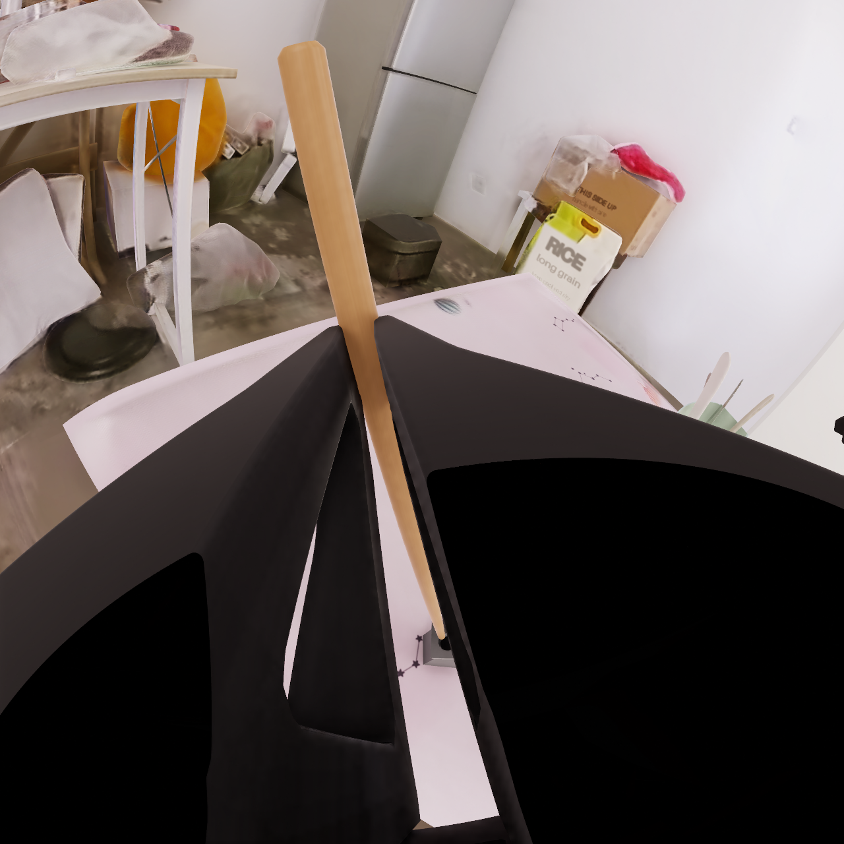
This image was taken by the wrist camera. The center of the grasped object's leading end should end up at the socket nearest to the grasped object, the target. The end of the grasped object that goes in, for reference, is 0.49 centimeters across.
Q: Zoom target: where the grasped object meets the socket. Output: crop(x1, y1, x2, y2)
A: crop(400, 590, 500, 690)
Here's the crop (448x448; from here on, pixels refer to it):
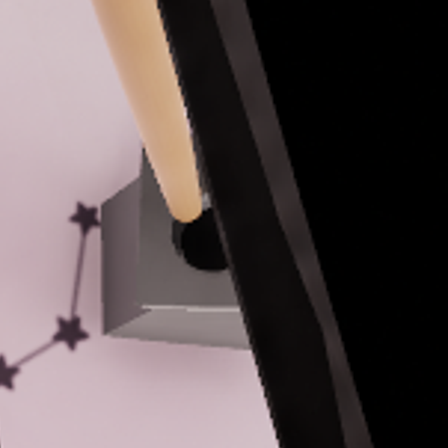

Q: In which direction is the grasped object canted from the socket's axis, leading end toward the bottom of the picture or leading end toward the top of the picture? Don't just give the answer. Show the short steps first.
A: Leading end at (186, 209)
50 mm back along its center line: (154, 98)
If it were straight, that would be at (166, 178)
The difference has a component of 80.6 px toward the top of the picture
At about 9.51 px/mm, that's 80.6 / 9.51 = 8.5 mm
Its rear end leans asin(8.5 / 50) = 10° that way, so its leading end points toward the bottom of the picture
Final answer: Down

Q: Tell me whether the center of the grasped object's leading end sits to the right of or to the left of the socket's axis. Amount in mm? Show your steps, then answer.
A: Leading end at (186, 209), socket at (212, 232)
Gap along the axis ≈ 1.8 mm
Pushed straight in, it lands at (187, 210)
Its miss has a component of 25.1 px to the left
Scale that way ≈ 7.95 px/mm
Offset = 25.1 / 7.95 = 3.2 mm
Final answer: Left, 3.2 mm

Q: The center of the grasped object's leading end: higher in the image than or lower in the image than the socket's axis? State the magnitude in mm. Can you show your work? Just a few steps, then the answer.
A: Leading end at (186, 209), socket at (212, 232)
Gap along the axis ≈ 1.8 mm
Pushed straight in, it lands at (187, 210)
Its miss has a component of 23.0 px toward the top of the picture
Scale that way ≈ 7.59 px/mm
Offset = 23.0 / 7.59 = 3.0 mm
Final answer: Higher, 3.0 mm

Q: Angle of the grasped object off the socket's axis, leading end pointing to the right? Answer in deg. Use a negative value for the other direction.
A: 1
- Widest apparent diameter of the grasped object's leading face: 32 px
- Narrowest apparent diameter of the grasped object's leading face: 29 px
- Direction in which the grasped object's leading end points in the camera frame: [0.11, 0.68, 0.73]
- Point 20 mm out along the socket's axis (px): (207, 224)
